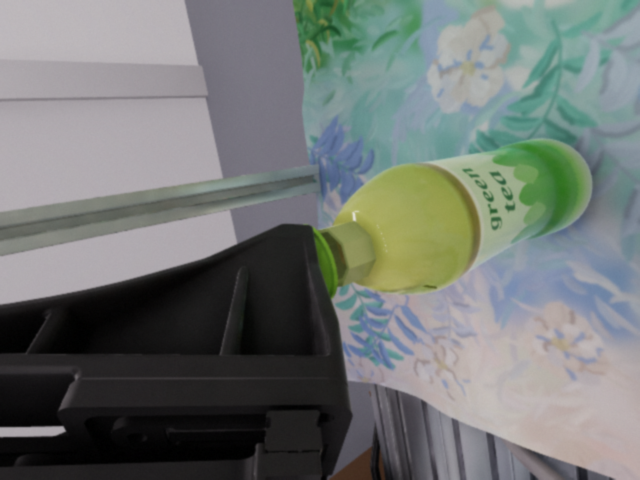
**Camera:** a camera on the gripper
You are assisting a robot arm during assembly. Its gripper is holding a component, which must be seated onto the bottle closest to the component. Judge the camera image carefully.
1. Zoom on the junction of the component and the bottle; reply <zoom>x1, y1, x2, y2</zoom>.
<zoom>260, 200, 370, 310</zoom>
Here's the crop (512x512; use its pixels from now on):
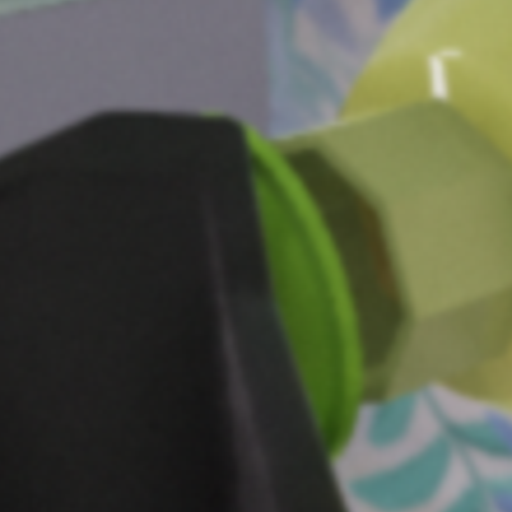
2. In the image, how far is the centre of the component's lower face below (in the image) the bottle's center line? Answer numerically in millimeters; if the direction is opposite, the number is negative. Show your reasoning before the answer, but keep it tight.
Leading end at (250, 293), bottle at (315, 270)
Gap along the axis ≈ 7.6 mm
Pushed straight on, it lands at (316, 270)
Its miss has a component of 0.5 px down in the image
Scale that way ≈ 11.04 px/mm
Offset = 0.5 / 11.04 = 0.0 mm
Answer: 0.0
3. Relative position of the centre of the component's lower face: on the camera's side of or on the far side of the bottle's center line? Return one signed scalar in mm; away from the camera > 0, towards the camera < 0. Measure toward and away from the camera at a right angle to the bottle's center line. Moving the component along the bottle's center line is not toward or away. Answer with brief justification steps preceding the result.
Leading end at (250, 293), bottle at (315, 270)
Gap along the axis ≈ 7.6 mm
Pushed straight on, it lands at (316, 270)
Its miss has a component of 0.9 px towards the camera
Scale that way ≈ 6.43 px/mm
Offset = 0.9 / 6.43 = 0.1 mm
Answer: -0.1
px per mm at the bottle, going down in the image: 11.0
